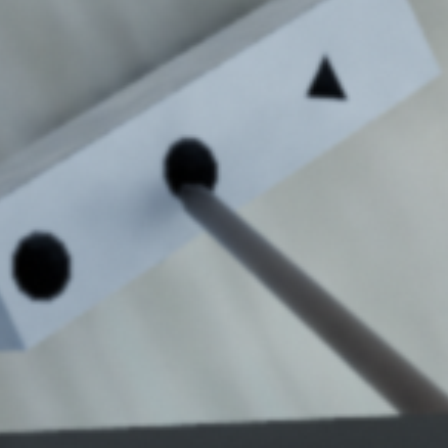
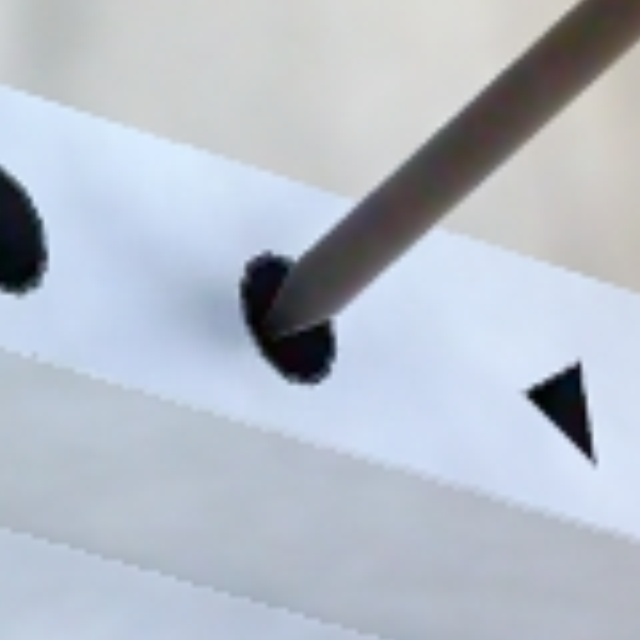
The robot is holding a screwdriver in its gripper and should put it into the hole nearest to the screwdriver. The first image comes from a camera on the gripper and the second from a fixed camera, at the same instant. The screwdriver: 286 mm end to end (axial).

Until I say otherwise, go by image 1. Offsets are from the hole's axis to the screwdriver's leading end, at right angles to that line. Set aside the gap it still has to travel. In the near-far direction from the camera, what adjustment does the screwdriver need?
Move it farther from the camera.
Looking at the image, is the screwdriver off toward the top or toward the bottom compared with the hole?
It's off toward the bottom of the image.
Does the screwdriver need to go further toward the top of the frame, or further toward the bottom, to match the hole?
Further toward the top
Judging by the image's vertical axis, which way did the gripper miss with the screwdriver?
Down
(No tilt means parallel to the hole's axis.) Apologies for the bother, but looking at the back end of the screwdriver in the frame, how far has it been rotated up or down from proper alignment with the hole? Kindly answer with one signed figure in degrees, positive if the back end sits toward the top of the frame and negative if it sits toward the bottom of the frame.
-13°
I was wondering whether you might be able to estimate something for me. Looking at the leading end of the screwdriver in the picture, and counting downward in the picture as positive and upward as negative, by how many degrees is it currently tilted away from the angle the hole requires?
-13°
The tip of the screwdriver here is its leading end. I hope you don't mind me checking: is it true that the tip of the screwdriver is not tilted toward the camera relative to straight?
Yes
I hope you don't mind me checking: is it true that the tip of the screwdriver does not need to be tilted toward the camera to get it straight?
No
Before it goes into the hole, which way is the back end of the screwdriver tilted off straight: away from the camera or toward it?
The back end is tilted 23° toward the camera.
